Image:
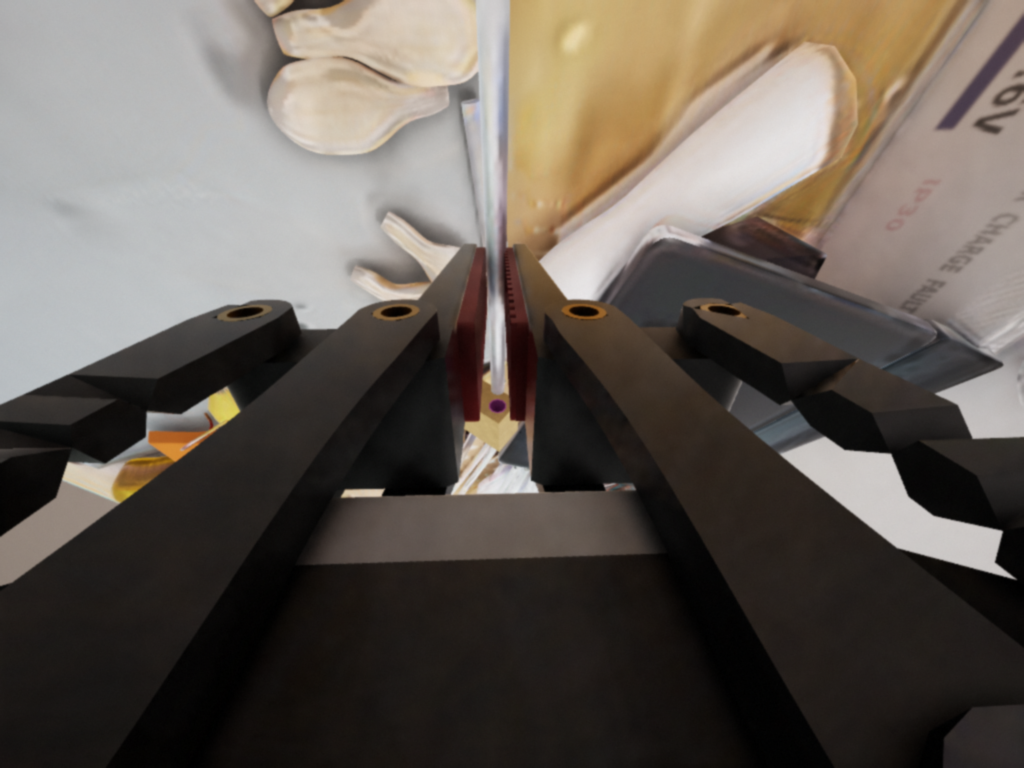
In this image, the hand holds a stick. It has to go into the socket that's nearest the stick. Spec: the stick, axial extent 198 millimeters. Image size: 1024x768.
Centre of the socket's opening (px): (497, 405)
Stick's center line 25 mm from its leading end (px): (497, 357)
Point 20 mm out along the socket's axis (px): (497, 381)
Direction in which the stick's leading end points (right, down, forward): [-0.03, 0.60, 0.80]
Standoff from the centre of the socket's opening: 11.0 mm
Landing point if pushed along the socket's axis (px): (498, 402)
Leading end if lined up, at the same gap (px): (497, 393)
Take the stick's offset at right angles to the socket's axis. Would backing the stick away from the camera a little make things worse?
Yes
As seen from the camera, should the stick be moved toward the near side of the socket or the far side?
near
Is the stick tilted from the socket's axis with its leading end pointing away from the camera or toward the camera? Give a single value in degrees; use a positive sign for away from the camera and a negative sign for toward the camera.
4
